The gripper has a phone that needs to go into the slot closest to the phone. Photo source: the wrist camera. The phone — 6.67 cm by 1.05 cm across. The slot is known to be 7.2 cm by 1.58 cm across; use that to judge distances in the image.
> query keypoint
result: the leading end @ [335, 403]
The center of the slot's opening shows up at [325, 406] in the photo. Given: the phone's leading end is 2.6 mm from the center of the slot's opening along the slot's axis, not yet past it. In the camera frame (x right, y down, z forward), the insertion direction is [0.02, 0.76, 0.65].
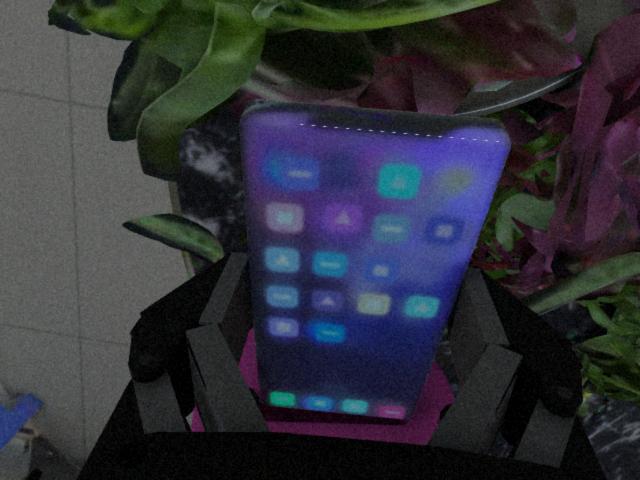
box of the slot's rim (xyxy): [241, 388, 408, 425]
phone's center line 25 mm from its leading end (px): [340, 371]
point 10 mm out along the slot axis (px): [324, 393]
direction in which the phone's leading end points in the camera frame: [-0.05, 0.74, 0.67]
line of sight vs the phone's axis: 29°
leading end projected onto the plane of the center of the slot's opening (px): [335, 406]
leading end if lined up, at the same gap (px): [325, 403]
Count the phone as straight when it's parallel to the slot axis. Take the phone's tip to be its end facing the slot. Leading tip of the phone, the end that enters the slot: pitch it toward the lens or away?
Toward the lens
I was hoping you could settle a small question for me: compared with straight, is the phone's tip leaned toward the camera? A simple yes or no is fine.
No
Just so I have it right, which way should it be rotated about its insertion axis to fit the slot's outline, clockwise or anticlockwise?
Anticlockwise
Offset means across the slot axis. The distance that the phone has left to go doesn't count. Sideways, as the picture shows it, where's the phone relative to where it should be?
Too far right
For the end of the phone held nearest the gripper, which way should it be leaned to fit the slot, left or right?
left
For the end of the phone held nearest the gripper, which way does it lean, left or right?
right
